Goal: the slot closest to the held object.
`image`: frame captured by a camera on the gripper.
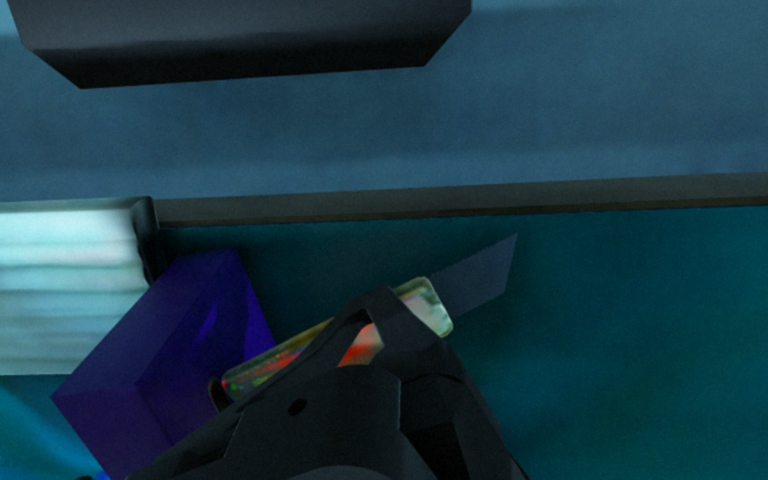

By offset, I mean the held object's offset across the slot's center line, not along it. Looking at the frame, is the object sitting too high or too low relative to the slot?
Too high
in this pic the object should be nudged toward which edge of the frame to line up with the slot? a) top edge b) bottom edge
b
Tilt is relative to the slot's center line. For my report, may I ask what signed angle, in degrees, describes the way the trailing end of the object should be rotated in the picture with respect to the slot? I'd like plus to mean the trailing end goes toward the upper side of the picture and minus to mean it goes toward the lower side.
-17°
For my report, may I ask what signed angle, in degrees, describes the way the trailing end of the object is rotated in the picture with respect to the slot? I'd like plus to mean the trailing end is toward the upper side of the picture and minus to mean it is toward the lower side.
+17°
